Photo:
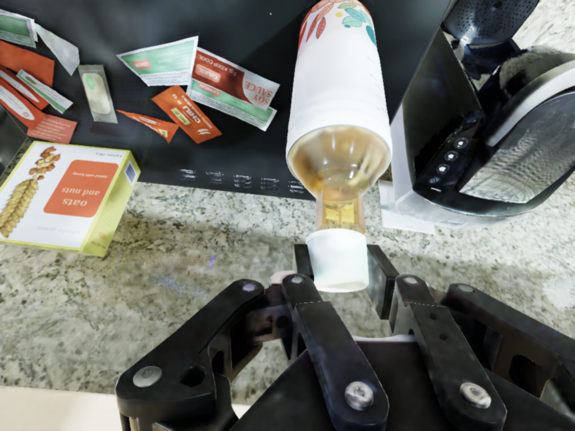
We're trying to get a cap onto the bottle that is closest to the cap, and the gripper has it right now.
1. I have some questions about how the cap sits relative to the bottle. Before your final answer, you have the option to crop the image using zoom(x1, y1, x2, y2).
zoom(290, 190, 400, 300)
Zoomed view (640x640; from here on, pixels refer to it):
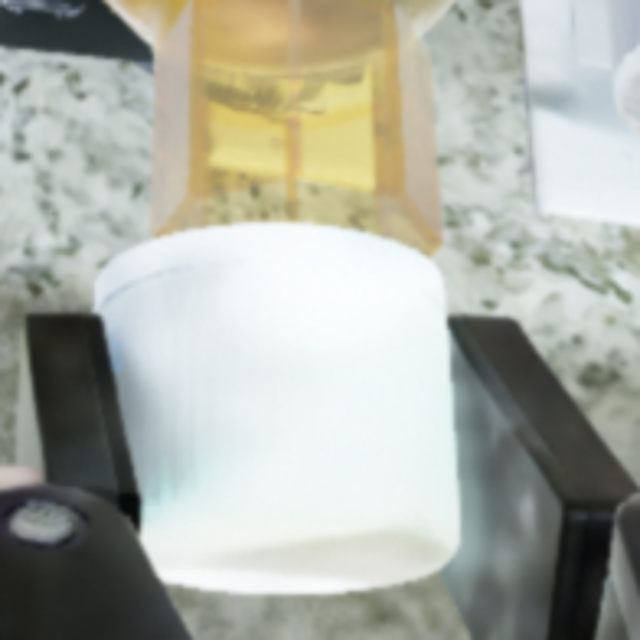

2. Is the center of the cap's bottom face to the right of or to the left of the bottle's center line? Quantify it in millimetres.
left, 2.7 mm

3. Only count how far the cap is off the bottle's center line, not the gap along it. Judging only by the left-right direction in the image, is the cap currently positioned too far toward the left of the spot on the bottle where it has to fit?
Yes

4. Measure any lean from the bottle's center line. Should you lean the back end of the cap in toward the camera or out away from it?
toward

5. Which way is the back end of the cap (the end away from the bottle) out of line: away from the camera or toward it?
Away from the camera

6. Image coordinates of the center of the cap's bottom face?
x=266, y=289

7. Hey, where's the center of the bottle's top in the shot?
x=294, y=246

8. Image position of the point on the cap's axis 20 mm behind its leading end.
x=268, y=503

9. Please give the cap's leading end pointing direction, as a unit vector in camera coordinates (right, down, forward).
[0.06, -0.89, 0.45]

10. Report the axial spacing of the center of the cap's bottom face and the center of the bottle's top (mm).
4.6 mm

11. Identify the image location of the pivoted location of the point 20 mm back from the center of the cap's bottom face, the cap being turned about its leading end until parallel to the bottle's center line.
x=269, y=496

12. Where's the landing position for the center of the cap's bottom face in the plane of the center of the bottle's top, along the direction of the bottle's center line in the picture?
x=265, y=245

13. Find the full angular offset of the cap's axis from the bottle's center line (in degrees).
5 degrees
